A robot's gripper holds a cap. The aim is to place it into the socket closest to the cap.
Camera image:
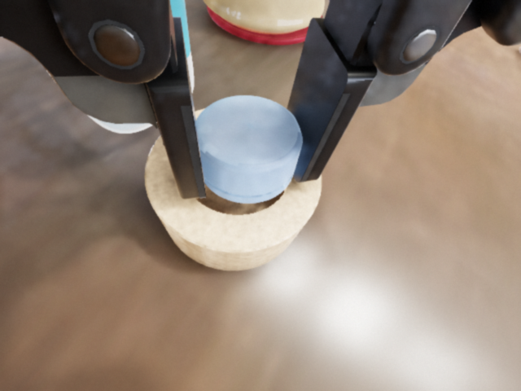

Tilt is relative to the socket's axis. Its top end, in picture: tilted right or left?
left

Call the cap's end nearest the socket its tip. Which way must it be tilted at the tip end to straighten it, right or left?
left

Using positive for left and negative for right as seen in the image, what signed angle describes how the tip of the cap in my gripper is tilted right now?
-2°

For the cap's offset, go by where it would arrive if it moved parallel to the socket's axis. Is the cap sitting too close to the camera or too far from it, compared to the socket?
Too close

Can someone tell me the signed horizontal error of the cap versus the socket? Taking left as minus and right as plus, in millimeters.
+3 mm

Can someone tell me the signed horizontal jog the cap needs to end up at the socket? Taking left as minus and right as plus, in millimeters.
-3 mm

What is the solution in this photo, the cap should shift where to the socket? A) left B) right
A

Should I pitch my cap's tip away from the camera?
Yes.
